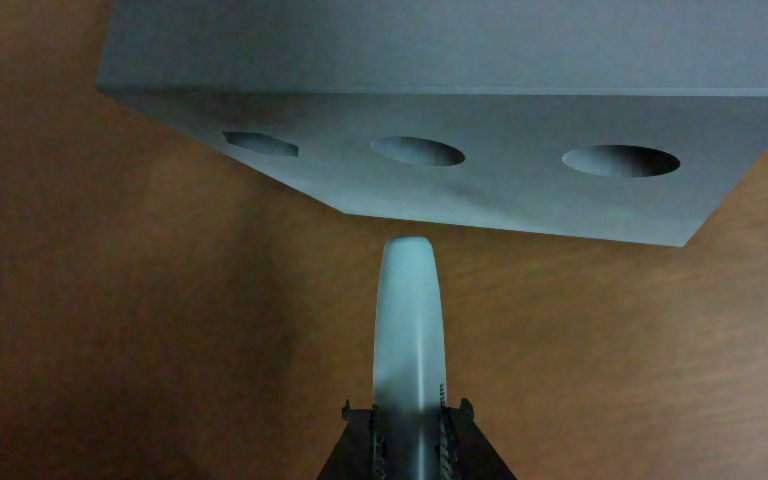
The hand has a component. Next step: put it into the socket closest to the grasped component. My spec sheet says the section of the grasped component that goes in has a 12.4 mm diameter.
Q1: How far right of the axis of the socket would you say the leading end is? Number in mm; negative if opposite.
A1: 0.5

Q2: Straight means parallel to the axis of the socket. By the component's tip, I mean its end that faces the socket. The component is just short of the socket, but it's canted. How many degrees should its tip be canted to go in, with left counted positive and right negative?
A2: -10°

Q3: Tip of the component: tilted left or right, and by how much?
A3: Left by 10°

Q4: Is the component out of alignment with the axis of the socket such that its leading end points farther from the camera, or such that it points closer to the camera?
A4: Closer

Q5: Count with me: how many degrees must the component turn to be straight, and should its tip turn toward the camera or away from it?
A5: 3 degrees, away from the camera.

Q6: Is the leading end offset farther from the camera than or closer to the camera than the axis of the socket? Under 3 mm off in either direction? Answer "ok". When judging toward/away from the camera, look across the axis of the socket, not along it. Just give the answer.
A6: Farther

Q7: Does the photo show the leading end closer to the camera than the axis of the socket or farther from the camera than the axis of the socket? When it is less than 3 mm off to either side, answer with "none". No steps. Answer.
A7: Farther
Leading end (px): (407,236)
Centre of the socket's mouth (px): (417,152)
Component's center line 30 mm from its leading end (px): (409,417)
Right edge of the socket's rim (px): (465,159)
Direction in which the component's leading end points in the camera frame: [-0.01, -1.00, 0.07]
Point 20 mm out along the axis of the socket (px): (397,279)
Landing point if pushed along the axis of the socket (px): (418,167)
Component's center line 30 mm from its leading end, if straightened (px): (379,416)
